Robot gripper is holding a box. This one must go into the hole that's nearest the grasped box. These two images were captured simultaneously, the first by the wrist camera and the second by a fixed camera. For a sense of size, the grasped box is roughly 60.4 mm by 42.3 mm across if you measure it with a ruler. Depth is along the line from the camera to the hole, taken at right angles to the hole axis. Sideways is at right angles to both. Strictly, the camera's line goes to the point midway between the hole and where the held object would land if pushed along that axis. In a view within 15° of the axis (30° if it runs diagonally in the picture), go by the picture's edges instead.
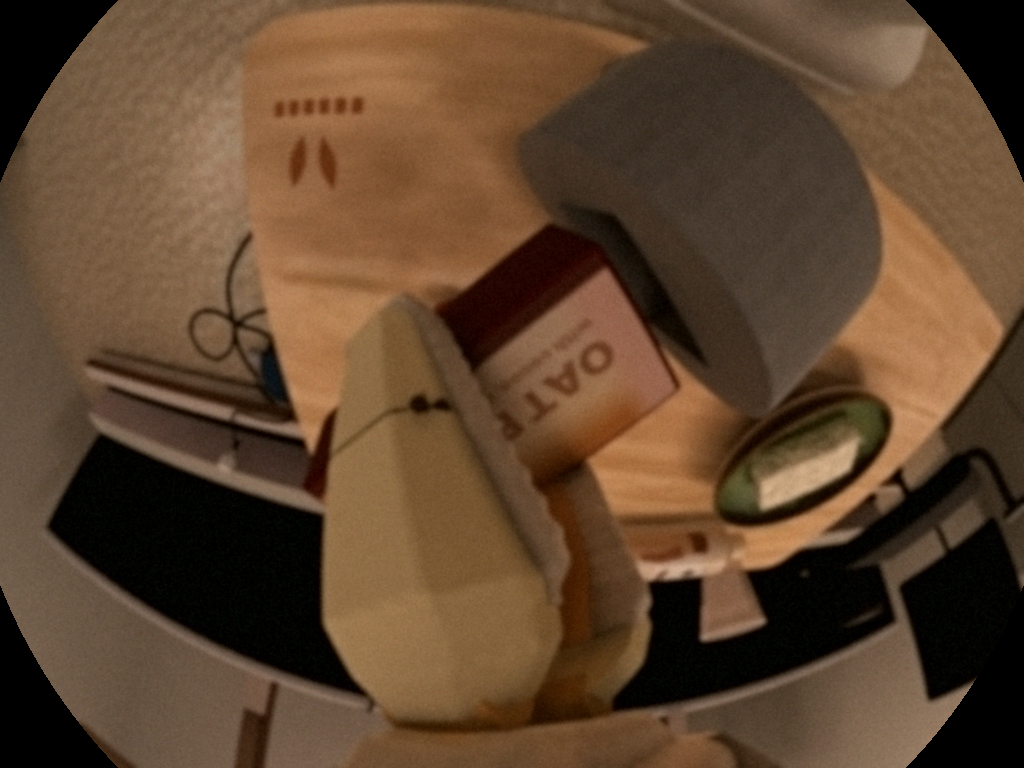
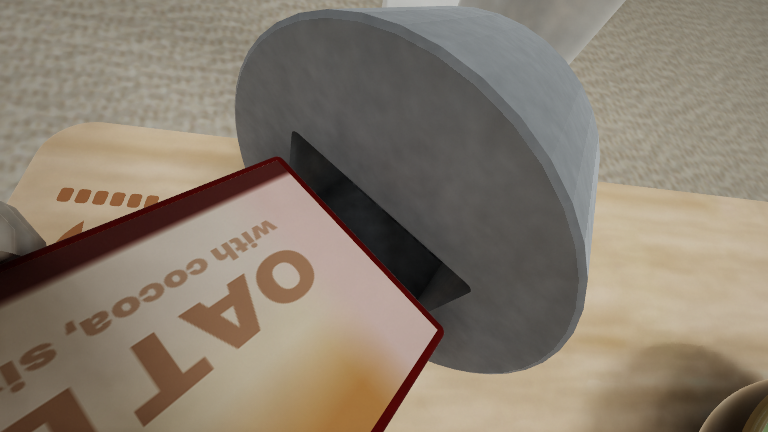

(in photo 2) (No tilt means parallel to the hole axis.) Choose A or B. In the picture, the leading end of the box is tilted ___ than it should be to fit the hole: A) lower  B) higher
A

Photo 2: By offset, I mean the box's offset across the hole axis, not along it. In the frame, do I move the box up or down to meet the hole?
up

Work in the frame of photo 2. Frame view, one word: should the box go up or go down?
up

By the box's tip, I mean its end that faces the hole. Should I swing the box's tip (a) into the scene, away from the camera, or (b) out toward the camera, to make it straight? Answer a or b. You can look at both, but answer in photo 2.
a

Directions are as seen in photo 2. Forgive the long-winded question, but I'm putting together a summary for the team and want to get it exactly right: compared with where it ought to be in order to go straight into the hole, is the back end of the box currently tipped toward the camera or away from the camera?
Away

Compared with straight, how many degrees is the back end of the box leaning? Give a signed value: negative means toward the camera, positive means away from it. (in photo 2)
+2°
